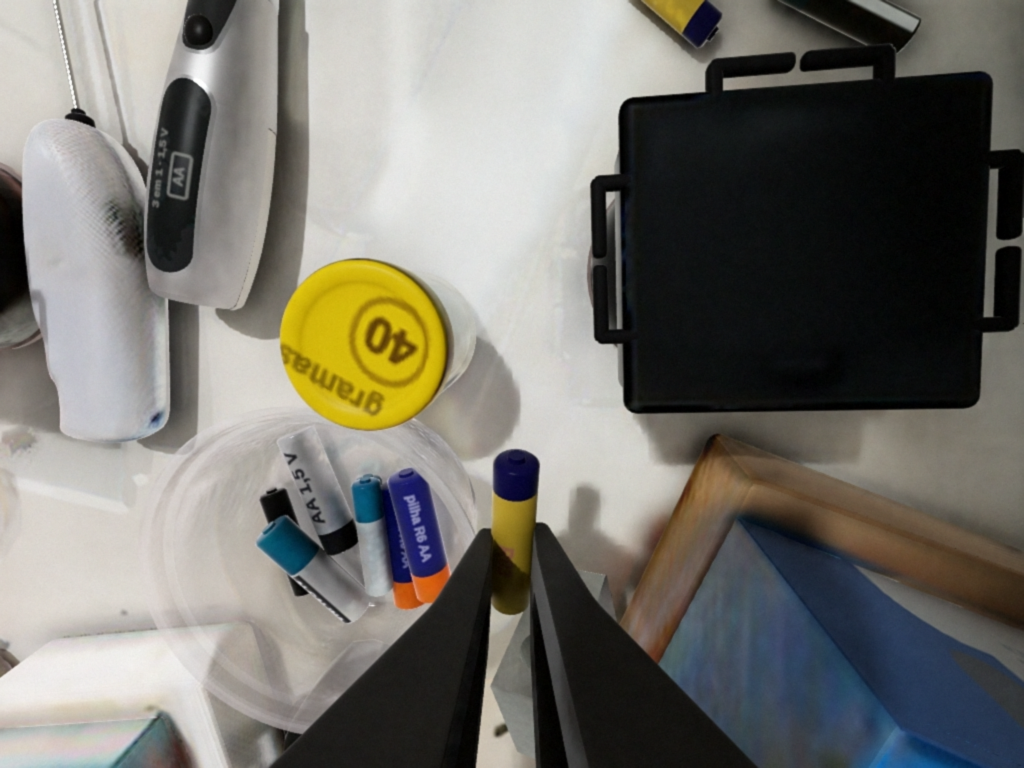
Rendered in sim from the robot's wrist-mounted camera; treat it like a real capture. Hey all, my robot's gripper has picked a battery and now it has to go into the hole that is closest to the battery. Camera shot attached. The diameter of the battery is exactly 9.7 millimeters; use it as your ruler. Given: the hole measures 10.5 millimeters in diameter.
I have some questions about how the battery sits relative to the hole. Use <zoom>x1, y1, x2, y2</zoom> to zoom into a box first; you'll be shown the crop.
<zoom>370, 440, 640, 710</zoom>
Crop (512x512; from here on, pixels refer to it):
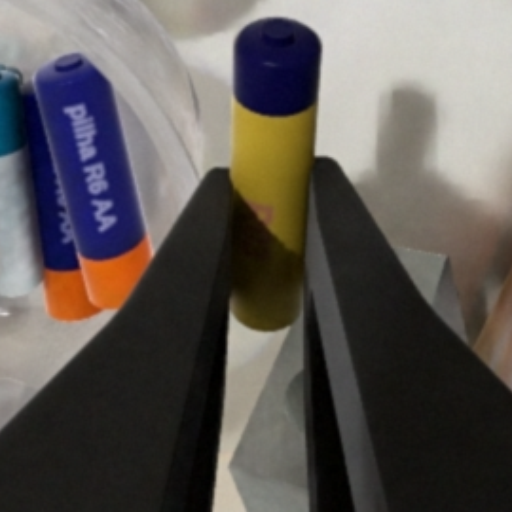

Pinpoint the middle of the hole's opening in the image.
[321, 397]

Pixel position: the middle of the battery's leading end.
[265, 302]

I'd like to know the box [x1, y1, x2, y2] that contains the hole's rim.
[283, 362, 359, 436]

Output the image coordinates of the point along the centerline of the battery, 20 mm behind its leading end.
[271, 183]

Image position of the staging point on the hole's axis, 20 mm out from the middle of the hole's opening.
[289, 298]

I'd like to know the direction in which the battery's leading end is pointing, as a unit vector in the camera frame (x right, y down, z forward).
[-0.03, 0.90, 0.43]

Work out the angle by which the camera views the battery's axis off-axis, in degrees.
40°

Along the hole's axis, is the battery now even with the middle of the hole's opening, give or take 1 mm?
no

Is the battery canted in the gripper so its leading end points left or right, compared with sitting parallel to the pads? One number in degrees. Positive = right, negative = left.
0

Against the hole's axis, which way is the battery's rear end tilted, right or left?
right

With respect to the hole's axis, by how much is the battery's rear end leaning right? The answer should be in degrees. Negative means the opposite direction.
+15
